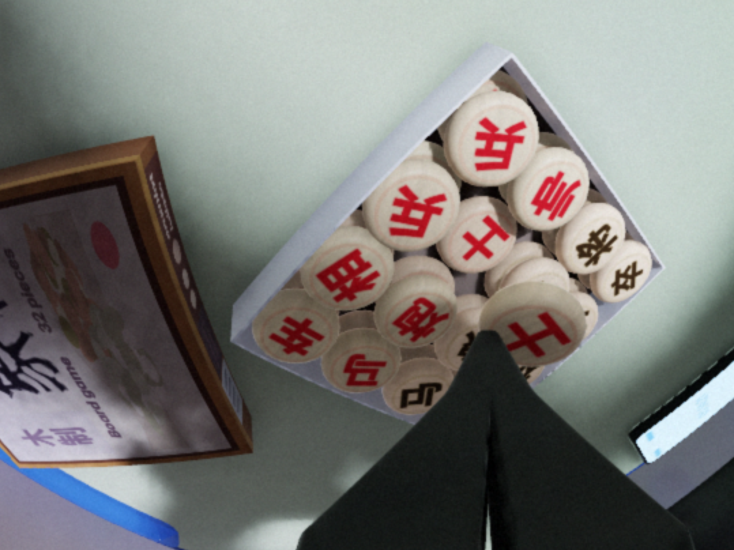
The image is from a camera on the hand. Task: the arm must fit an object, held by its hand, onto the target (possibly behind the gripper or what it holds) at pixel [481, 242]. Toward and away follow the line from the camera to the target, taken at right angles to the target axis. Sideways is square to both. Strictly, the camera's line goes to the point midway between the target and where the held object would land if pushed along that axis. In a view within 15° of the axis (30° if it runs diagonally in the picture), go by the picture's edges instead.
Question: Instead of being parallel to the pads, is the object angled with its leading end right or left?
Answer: right
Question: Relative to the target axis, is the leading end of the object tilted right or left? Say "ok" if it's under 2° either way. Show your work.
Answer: Leading end at (532, 314)
10 mm back along its center line: (532, 344)
If it were straight, that would be at (550, 340)
The difference has a component of 16.9 px left
At about 4.17 px/mm, that's 16.9 / 4.17 = 4.1 mm
Its rear end leans asin(4.1 / 10) = 24° that way, so its leading end points right
=> right
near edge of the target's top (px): (462, 215)
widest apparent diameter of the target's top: 80 px
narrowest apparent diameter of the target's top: 61 px
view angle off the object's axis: 45°
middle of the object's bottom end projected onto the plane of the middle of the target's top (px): (481, 243)
